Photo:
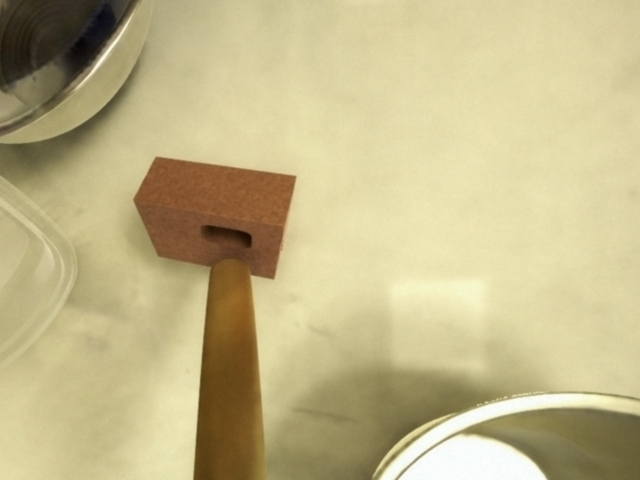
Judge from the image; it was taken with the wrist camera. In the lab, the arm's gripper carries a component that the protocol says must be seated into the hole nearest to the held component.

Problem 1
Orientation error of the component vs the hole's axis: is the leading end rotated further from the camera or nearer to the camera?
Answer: Further
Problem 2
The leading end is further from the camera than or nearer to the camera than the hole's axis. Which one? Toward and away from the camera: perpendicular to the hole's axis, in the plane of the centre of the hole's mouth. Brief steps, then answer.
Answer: Leading end at (230, 264), hole at (226, 236)
Gap along the axis ≈ 7.7 mm
Pushed straight in, it lands at (233, 253)
Its miss has a component of 13.1 px further from the camera
Scale that way ≈ 1.13 px/mm
Offset = 13.1 / 1.13 = 11.6 mm
Answer: Further
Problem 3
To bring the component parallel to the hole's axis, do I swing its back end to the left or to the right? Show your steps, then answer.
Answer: Leading end at (230, 264)
50 mm back along its center line: (230, 347)
If it were straight, that would be at (203, 352)
The difference has a component of 22.6 px to the right
At about 2.22 px/mm, that's 22.6 / 2.22 = 10.2 mm
Its back end leans asin(10.2 / 50) = 12° that way, so its leading end points to the left
Answer: Left
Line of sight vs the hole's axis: 53 degrees
